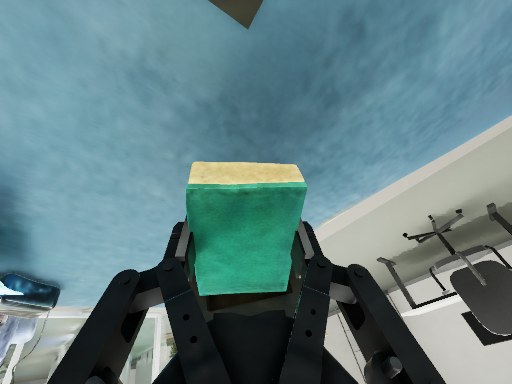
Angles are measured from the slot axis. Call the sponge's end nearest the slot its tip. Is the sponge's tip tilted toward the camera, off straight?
Yes.

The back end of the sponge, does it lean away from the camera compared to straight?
Yes

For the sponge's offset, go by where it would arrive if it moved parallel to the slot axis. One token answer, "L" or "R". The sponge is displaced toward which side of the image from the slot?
L

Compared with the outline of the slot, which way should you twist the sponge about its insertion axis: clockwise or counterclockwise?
Twist it counterclockwise.

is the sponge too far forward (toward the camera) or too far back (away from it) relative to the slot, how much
too far back, 2.4 mm

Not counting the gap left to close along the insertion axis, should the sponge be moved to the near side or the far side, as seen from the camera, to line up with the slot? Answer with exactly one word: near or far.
near

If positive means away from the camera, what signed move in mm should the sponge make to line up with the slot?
-2.4 mm
